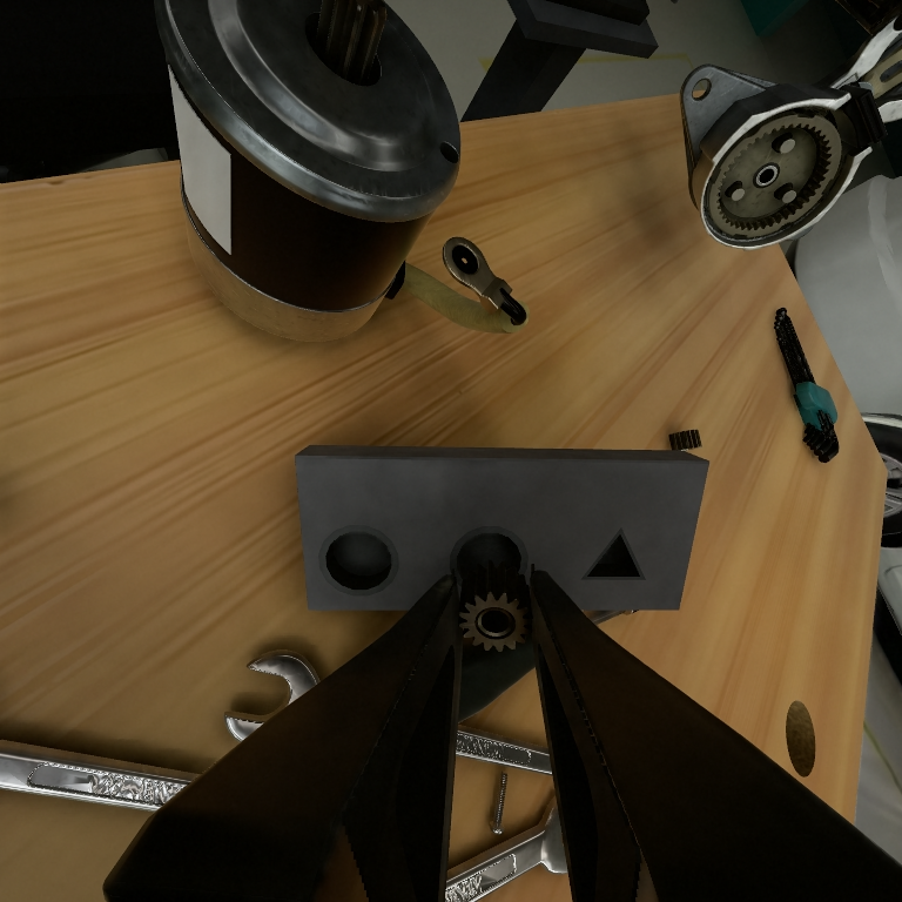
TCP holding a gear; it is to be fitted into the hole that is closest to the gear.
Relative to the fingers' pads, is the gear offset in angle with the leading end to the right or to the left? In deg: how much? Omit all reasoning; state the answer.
Right, 1°
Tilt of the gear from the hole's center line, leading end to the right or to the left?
Right
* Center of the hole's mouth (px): (488, 562)
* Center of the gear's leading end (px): (494, 588)
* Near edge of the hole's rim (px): (482, 533)
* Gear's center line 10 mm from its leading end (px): (495, 614)
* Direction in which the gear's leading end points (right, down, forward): [0.11, -0.32, 0.94]
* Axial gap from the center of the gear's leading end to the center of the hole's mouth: 13 mm
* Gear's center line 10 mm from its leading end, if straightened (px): (500, 612)
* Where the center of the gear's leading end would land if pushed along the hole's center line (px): (488, 562)
